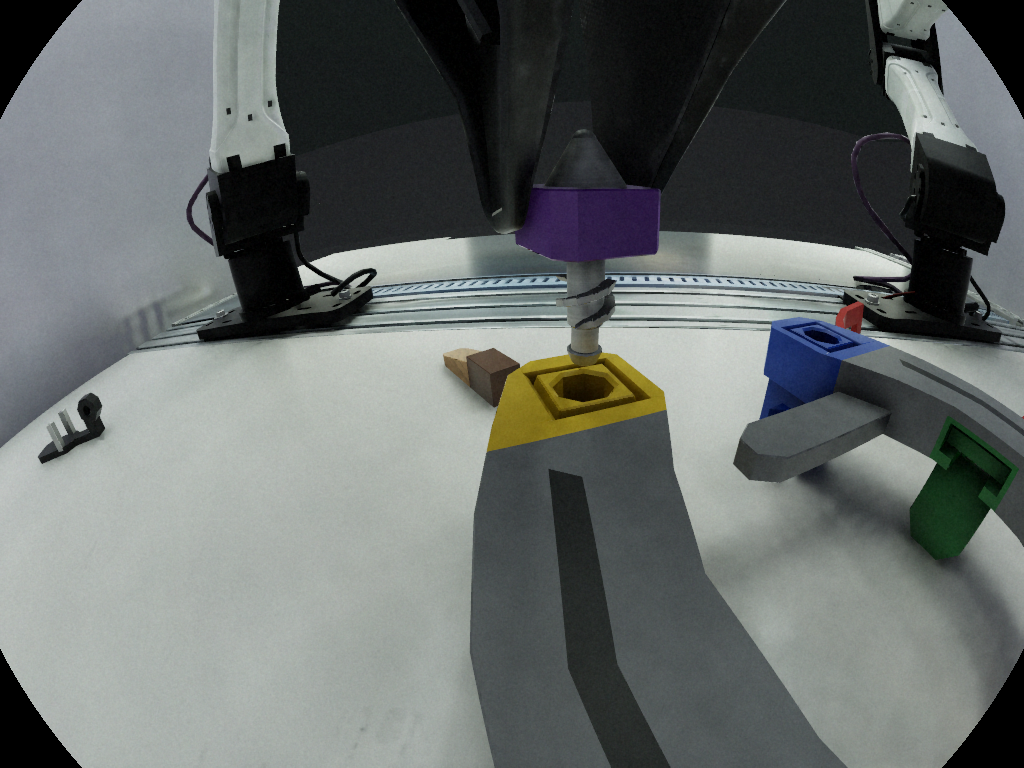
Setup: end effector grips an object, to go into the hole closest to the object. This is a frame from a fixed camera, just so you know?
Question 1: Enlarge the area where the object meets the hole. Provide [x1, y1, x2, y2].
[430, 230, 710, 510]
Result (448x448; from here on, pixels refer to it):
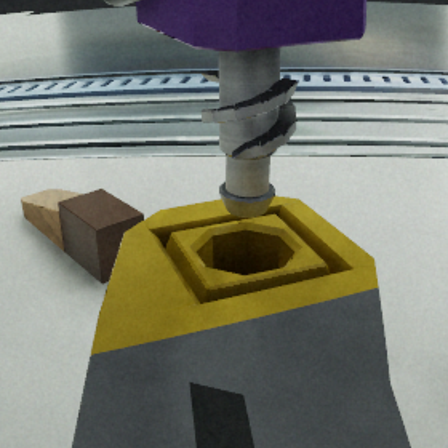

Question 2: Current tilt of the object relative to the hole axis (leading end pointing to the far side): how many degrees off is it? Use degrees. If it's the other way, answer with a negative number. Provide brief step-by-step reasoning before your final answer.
Leading end at [246, 209]
20 mm back along its center line: [249, 53]
If it were straight, that would be at [243, 51]
The difference has a component of 1.8 px to the near side
At about 1.62 px/mm, that's 1.8 / 1.62 = 1.1 mm
Its top leans asin(1.1 / 20) = 3° that way, so its leading end points to the far side
Answer: 3

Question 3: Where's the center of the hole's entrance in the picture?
[245, 246]

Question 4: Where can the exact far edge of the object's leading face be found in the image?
[246, 198]

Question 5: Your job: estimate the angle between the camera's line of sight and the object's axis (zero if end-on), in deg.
62°

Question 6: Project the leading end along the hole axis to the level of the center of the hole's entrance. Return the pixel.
[246, 245]
